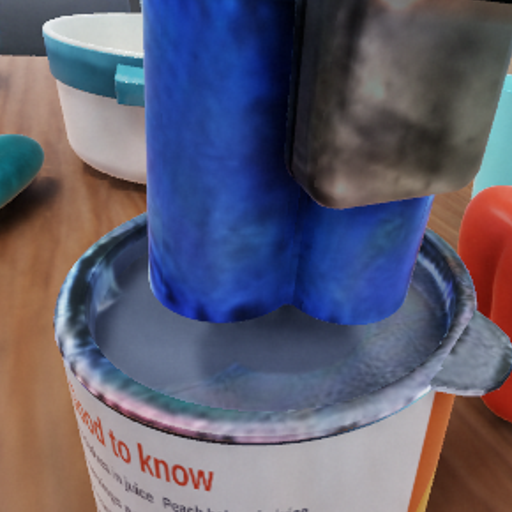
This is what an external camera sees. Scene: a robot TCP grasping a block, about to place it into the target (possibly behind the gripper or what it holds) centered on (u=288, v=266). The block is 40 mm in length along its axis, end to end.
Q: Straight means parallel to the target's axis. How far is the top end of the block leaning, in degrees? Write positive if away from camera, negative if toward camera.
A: -2.2°

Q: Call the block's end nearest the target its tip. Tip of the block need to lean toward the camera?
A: Yes

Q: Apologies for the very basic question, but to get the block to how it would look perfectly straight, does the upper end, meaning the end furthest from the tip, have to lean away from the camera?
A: Yes

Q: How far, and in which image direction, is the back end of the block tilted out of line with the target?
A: 4.3° to the right
